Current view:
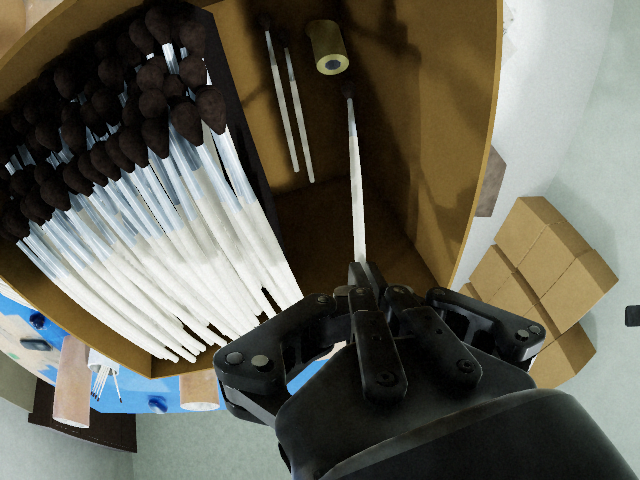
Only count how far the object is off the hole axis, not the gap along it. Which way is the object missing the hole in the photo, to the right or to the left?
It's missing it to the right.

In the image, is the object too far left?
No

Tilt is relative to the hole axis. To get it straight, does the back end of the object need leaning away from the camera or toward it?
Away from the camera

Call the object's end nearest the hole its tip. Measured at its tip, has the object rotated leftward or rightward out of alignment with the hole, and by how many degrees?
Rightward, 5.9°
